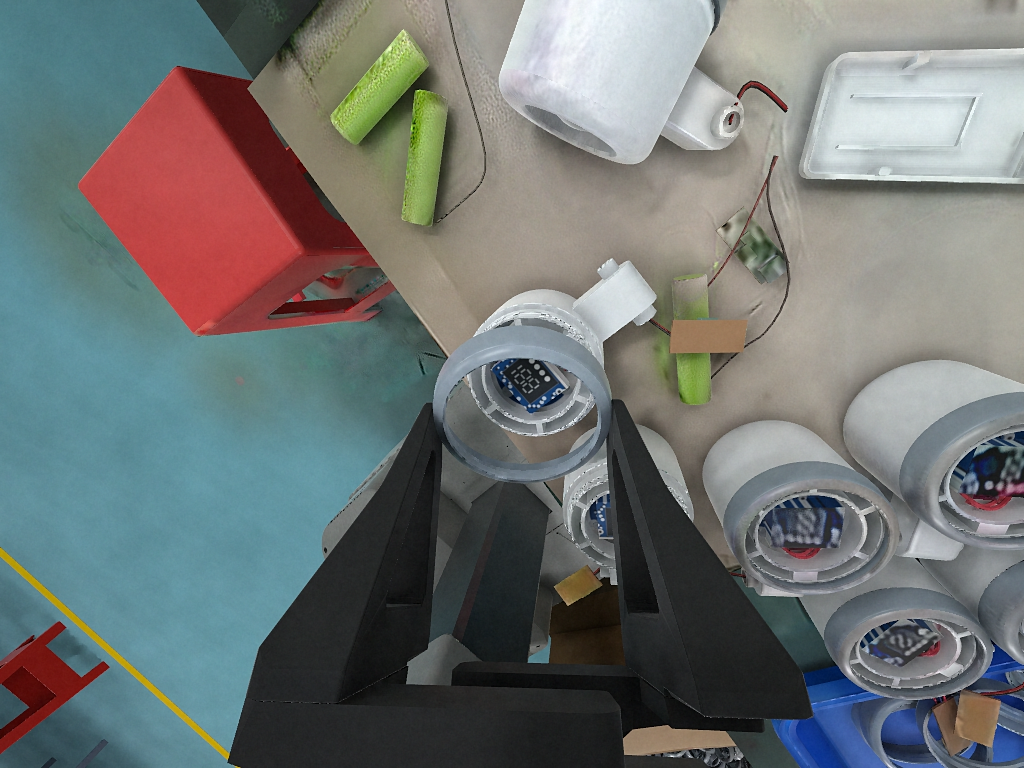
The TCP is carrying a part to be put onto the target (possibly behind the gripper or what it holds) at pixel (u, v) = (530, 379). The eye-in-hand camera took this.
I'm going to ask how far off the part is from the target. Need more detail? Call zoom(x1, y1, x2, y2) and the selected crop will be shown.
zoom(410, 250, 690, 530)
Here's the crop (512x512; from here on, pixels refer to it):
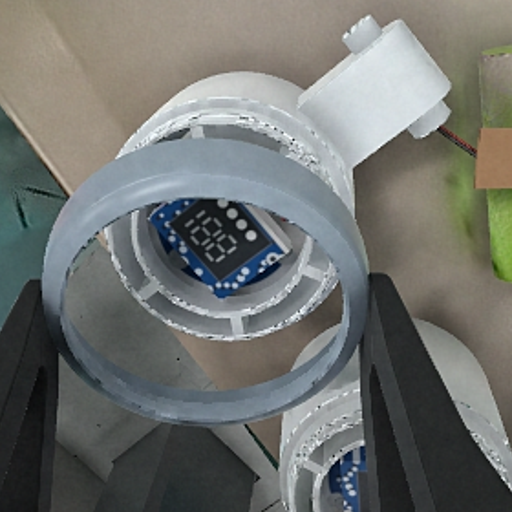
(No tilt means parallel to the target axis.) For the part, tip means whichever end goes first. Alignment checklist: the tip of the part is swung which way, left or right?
left
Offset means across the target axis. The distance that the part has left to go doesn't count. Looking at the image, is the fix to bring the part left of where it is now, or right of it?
The fix is to bring it left.
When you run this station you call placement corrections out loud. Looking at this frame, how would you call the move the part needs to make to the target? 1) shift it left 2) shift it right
1
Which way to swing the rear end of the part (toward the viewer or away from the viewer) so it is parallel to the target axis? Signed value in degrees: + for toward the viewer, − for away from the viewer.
10.0
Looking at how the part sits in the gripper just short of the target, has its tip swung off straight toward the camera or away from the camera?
Its tip has swung 10.0° toward the camera.
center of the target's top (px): x=219, y=236
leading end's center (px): x=205, y=281
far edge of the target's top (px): x=180, y=333
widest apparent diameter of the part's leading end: 320 px
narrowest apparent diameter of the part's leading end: 256 px
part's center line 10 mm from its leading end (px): x=203, y=315
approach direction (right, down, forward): [0.18, -0.35, 0.92]
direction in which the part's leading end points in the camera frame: [0.05, -0.56, 0.83]
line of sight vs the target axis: 21.6°
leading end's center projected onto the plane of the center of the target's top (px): x=221, y=239
